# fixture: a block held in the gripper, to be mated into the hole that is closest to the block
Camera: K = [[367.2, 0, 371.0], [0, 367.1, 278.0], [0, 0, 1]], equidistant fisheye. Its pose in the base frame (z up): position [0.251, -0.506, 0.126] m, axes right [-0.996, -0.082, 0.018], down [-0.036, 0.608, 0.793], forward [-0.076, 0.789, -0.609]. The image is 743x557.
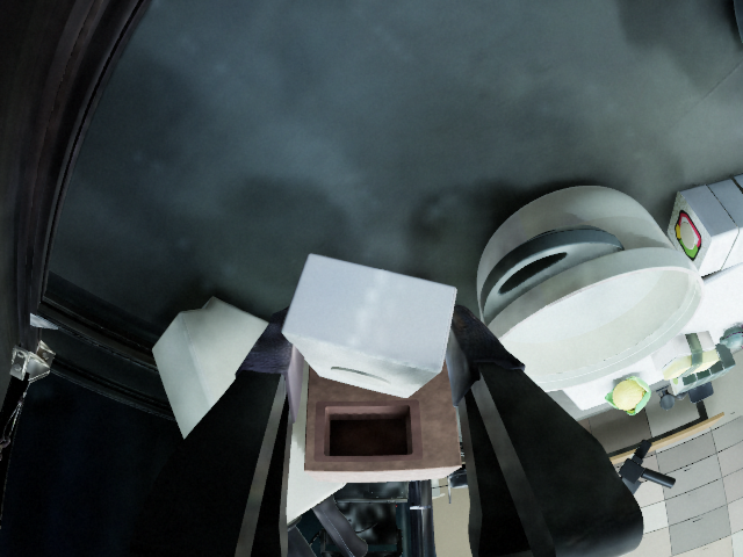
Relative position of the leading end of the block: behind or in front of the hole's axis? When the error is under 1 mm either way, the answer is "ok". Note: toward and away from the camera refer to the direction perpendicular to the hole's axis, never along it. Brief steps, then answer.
Leading end at (369, 362), hole at (367, 430)
Gap along the axis ≈ 31.8 mm
Pushed straight in, it lands at (369, 388)
Its miss has a component of 41.8 px away from the viewer
Scale that way ≈ 1.94 px/mm
Offset = 41.8 / 1.94 = 21.5 mm
Final answer: behind

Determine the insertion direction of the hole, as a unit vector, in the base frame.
[-0.08, 1.00, 0.00]

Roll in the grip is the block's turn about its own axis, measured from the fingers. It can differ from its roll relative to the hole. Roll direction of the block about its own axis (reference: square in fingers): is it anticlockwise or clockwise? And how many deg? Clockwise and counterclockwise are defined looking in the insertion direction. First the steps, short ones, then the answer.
Across its leading end, its midline runs from (325, 351) to (413, 373)
Square in the fingers, that would run from (323, 362) to (414, 361)
So it's rolled about 15° clockwise
Final answer: 15° clockwise

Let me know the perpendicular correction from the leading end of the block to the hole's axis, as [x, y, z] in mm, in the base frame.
[1.1, 0.1, 21.6]

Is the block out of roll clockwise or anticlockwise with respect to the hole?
clockwise

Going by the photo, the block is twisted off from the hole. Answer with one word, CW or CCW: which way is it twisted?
CW

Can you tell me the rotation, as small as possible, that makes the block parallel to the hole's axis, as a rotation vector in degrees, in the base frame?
[14, 1, 0]

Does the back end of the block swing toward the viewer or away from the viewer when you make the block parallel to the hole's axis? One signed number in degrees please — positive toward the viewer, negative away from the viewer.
-14

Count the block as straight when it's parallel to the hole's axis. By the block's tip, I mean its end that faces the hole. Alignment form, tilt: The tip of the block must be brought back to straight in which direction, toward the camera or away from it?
The tip must be brought back 14° toward the camera.

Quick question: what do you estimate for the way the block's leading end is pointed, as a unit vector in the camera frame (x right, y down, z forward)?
[-0.01, 0.39, 0.92]

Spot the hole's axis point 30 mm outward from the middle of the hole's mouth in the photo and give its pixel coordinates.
(367, 413)

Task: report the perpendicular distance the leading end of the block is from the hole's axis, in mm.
21.6
